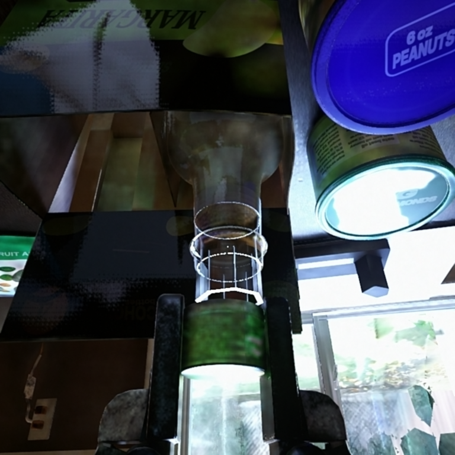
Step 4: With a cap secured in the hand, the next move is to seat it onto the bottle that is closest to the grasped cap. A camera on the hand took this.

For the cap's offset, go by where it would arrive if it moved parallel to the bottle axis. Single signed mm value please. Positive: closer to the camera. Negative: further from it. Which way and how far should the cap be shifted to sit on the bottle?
4.7
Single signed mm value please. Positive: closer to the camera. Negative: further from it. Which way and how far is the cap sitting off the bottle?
-4.7
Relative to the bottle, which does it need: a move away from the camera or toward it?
toward
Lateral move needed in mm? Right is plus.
2.2 mm
